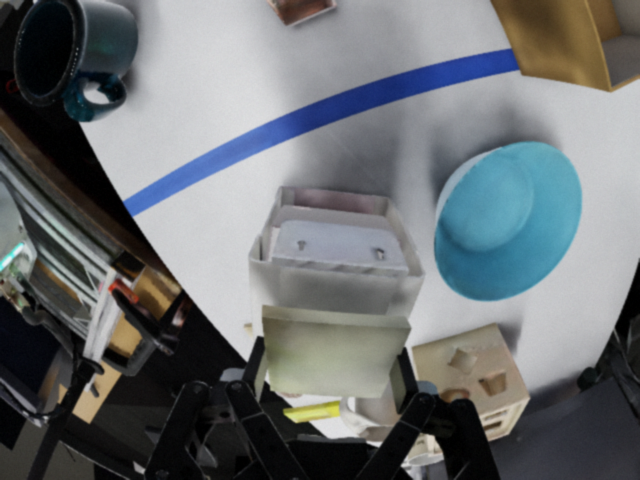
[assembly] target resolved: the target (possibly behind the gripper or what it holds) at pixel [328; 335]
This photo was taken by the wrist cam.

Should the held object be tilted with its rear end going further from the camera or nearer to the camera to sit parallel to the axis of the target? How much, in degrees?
nearer, 1°
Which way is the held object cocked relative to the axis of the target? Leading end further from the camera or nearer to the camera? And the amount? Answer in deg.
nearer, 1°
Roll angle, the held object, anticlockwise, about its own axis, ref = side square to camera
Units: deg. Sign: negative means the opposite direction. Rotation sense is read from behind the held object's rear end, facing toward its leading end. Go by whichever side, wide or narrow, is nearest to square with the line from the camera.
-4
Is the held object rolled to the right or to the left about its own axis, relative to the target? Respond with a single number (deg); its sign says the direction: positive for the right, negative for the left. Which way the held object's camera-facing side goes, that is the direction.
-2
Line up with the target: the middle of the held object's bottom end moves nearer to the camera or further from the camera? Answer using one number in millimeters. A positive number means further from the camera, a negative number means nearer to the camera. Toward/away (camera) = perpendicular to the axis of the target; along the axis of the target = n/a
13.0
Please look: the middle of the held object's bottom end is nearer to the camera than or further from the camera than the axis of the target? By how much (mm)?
nearer, 13.0 mm
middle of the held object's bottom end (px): (329, 354)
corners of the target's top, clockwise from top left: (278, 267), (398, 278), (361, 379), (277, 373)
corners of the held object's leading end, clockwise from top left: (262, 304), (407, 312), (377, 387), (270, 381)
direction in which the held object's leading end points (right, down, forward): [0.03, -0.54, 0.84]
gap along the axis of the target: 26.5 mm
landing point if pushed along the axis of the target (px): (329, 323)
